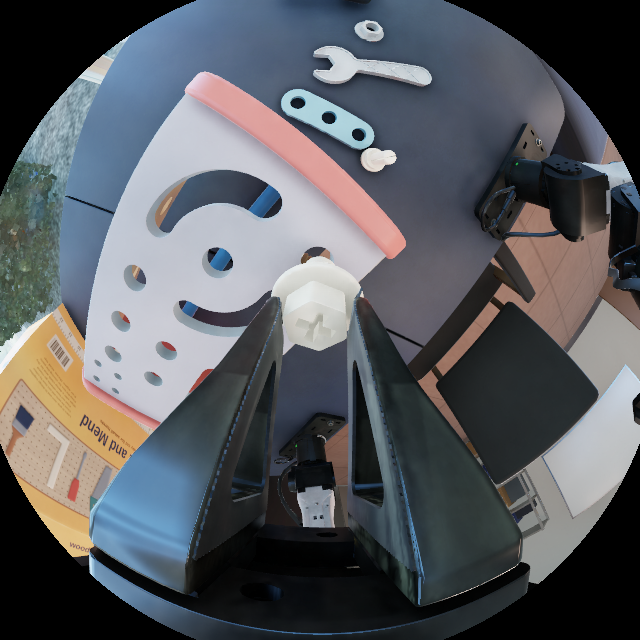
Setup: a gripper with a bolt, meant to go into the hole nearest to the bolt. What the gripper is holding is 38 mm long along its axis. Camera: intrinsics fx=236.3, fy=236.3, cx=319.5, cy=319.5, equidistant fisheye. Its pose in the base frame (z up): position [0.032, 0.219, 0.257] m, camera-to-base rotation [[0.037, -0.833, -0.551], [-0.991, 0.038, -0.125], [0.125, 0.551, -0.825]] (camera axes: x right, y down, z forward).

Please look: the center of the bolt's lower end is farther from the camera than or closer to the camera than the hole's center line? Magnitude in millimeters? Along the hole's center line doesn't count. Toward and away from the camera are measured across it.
0 mm
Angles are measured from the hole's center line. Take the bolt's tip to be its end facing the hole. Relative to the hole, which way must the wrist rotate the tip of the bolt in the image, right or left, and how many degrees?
Left, 11 degrees
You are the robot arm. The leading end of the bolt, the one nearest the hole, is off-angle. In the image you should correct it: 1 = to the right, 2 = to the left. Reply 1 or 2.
2
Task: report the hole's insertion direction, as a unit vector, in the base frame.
[0.00, 0.00, -1.00]
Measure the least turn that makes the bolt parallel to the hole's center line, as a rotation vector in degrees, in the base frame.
[9, 9, 0]
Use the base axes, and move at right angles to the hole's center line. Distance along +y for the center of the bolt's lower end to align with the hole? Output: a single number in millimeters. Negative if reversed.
0
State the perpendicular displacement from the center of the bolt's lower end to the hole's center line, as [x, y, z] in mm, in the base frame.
[0.4, 0.1, 0.0]
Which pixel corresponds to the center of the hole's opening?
[317, 262]
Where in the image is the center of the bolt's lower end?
[319, 268]
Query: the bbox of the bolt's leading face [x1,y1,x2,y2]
[304, 255, 333, 280]
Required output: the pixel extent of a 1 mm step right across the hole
2.2
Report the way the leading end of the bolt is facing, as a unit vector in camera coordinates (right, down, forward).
[0.04, -0.67, 0.74]
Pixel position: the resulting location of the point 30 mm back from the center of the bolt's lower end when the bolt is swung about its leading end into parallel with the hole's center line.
[330, 300]
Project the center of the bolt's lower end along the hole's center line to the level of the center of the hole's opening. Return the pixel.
[317, 263]
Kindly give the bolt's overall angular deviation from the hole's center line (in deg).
13°
